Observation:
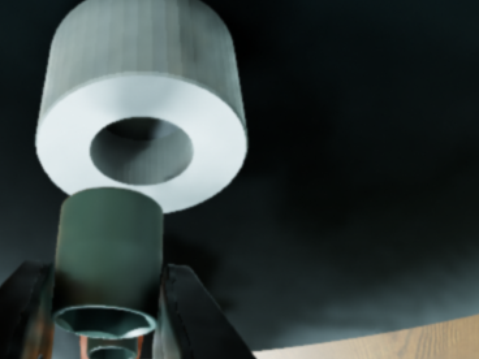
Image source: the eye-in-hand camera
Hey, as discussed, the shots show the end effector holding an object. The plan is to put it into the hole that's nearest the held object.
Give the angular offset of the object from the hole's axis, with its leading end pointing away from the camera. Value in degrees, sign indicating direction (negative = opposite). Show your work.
If it were straight, the object would be seen about 53° from end-on
It's seen about 62° from end-on
Its back end leans 62 - 53 = 9° away from the camera, so its leading end points towards the camera
Answer: -9
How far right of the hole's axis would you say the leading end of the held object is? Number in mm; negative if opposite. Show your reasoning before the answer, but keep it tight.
Leading end at x=112, y=209, hole at x=141, y=153
Gap along the axis ≈ 14.4 mm
Pushed straight in, it lands at x=115, y=143
Its miss has a component of 26.2 px left
Scale that way ≈ 5.76 px/mm
Offset = 26.2 / 5.76 = 4.5 mm
Answer: -4.5
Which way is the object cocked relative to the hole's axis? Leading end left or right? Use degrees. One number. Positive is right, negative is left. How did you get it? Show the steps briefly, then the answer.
Leading end at x=112, y=209
10 mm back along its center line: x=108, y=267
If it were straight, that would be at x=109, y=262
The difference has a component of 1.3 px left
At about 6.72 px/mm, that's 1.3 / 6.72 = 0.2 mm
Its back end leans asin(0.2 / 10) = 1° that way, so its leading end points right
Answer: 1
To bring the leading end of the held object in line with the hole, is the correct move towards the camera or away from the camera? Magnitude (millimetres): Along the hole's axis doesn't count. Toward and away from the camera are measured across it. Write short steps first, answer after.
Leading end at x=112, y=209, hole at x=141, y=153
Gap along the axis ≈ 14.4 mm
Pushed straight in, it lands at x=115, y=143
Its miss has a component of 9.4 px towards the camera
Scale that way ≈ 3.83 px/mm
Offset = 9.4 / 3.83 = 2.5 mm
Answer: away, 2.5 mm
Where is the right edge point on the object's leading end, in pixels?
x=163, y=211
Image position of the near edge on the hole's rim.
x=143, y=116
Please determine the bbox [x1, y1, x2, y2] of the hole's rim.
[89, 116, 193, 185]
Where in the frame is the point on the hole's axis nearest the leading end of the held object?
x=140, y=219
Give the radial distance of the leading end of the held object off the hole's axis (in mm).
5.2 mm
